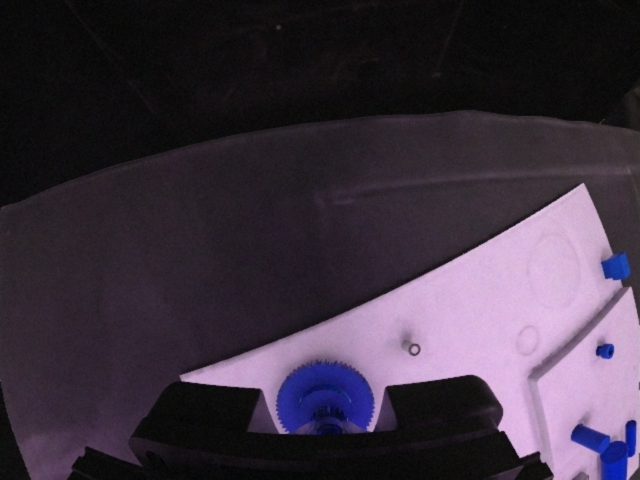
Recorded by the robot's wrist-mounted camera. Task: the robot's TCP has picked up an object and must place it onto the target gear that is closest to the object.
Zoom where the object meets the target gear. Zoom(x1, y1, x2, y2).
zoom(270, 360, 390, 480)
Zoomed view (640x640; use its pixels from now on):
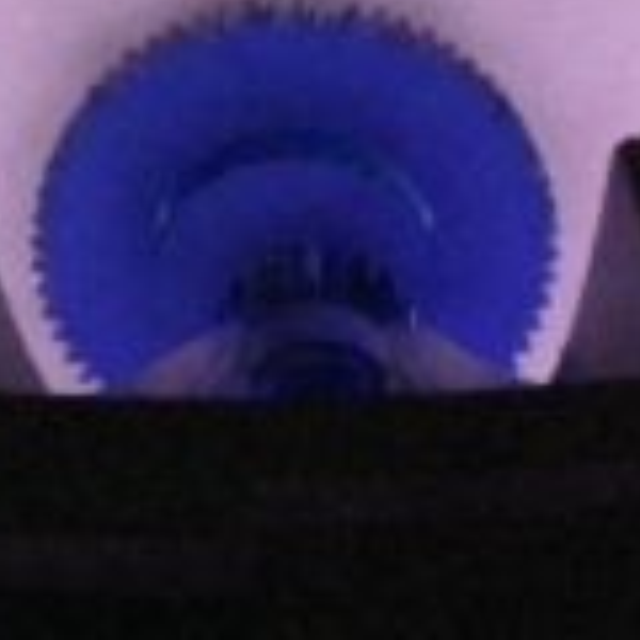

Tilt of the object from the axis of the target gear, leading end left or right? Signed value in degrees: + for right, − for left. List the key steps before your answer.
Leading end at [313, 325]
10 mm back along its center line: [315, 363]
If it were straight, that would be at [314, 361]
The difference has a component of 1.3 px right
At about 9.65 px/mm, that's 1.3 / 9.65 = 0.1 mm
Its back end leans asin(0.1 / 10) = 1° that way, so its leading end points left
=> -1

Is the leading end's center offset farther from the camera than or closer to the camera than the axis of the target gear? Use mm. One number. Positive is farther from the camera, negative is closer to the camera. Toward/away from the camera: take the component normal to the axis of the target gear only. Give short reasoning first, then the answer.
Leading end at [313, 325], target gear at [295, 290]
Gap along the axis ≈ 1.5 mm
Pushed straight on, it lands at [313, 320]
Its miss has a component of 29.8 px farther from the camera
Scale that way ≈ 7.88 px/mm
Offset = 29.8 / 7.88 = 3.8 mm
=> 3.8

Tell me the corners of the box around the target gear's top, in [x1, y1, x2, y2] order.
[144, 154, 445, 417]

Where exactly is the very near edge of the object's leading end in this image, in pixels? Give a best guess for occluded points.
[313, 237]

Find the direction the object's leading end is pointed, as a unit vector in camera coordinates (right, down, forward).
[0.01, 0.18, 0.98]
